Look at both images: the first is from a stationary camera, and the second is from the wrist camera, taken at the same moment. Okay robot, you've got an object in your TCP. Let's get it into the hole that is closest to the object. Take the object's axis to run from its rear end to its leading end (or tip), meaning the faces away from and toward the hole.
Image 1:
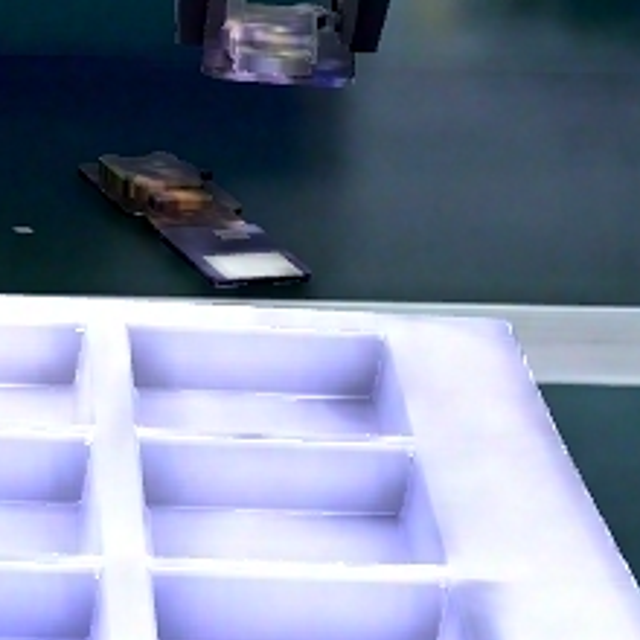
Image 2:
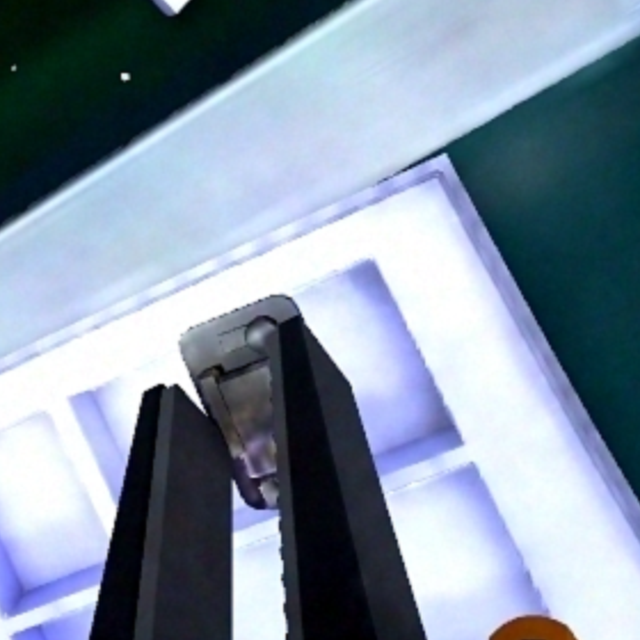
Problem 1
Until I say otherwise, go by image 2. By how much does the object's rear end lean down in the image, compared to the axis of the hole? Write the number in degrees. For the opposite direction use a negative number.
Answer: 1

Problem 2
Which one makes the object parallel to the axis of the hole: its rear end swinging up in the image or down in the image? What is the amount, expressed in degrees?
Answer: 1 deg up

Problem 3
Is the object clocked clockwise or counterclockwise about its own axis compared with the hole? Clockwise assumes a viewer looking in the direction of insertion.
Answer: clockwise

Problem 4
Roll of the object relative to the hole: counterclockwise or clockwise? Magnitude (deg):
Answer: 4 deg clockwise

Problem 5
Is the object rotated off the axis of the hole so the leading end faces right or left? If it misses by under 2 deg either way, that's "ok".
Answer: ok

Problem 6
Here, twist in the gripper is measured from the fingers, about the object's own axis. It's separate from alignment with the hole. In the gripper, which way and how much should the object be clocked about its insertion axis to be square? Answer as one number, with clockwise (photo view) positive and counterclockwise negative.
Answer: -5°

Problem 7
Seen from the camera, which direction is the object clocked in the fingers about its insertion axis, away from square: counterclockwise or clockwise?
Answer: clockwise

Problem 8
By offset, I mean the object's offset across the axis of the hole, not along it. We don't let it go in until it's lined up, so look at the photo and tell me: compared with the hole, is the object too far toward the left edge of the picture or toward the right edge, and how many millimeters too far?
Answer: Toward the left edge, 5.7 mm

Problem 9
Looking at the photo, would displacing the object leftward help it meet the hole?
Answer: No

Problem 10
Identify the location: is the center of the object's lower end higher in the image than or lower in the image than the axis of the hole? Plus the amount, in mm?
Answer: 11.1 mm higher

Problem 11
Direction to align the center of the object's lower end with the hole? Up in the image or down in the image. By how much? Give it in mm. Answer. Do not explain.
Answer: 11.1 mm down
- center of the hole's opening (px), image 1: (264, 376)
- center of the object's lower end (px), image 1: (278, 50)
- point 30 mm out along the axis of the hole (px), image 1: (274, 213)
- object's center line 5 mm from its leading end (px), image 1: (280, 22)
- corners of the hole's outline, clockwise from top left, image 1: (125, 321), (385, 331), (413, 435), (134, 425)
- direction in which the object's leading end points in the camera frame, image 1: [-0.09, 0.92, 0.39]
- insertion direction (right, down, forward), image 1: [-0.07, 0.93, 0.36]
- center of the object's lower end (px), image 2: (269, 402)
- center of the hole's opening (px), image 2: (337, 382)
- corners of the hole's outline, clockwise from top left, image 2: (218, 324), (371, 253), (466, 444), (305, 505)
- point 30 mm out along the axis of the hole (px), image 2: (319, 417)
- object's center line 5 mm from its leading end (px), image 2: (264, 410)
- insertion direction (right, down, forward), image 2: [0.25, -0.08, 0.96]
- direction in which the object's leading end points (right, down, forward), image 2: [0.23, -0.10, 0.97]
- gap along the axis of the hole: 55.7 mm
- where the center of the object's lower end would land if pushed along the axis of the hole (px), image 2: (317, 340)
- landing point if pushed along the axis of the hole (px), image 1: (260, 353)
